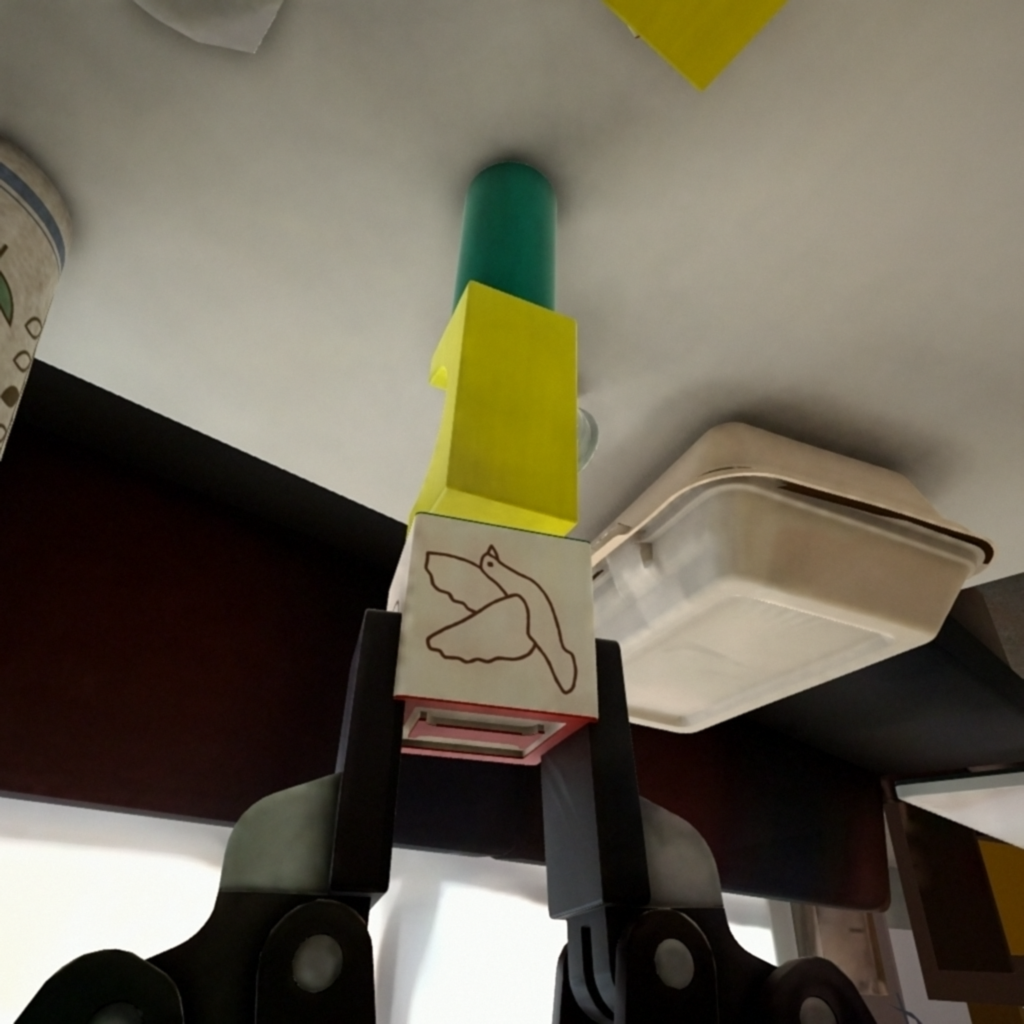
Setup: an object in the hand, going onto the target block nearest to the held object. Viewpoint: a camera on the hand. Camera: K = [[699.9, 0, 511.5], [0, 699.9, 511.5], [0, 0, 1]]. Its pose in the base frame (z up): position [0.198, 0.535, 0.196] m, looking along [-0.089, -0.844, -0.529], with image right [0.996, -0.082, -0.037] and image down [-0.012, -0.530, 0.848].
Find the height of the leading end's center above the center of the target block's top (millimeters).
17 mm

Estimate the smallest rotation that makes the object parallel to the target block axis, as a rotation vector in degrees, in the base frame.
[1, -1, 0]

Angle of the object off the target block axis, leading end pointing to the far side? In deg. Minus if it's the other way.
1

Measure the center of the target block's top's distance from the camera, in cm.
15.2 cm

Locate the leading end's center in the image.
(483, 567)

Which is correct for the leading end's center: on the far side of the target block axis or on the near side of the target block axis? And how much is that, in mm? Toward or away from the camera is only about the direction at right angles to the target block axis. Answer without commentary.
Near side, 20 mm

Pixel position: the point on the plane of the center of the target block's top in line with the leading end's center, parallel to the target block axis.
(489, 487)

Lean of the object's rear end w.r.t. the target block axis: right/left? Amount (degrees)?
Right, 1 deg

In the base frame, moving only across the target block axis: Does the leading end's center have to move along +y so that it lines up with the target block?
No

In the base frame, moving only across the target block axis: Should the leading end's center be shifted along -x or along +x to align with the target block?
-x

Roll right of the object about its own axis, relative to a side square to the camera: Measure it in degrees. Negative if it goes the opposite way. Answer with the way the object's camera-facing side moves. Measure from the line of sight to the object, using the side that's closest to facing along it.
13

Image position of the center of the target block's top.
(487, 538)

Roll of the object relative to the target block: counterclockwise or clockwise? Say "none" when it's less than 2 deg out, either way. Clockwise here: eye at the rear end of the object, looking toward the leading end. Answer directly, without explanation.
Counterclockwise

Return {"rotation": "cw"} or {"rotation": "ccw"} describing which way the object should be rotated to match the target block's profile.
{"rotation": "cw"}

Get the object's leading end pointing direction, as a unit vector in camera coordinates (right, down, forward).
[0.02, -0.84, 0.54]
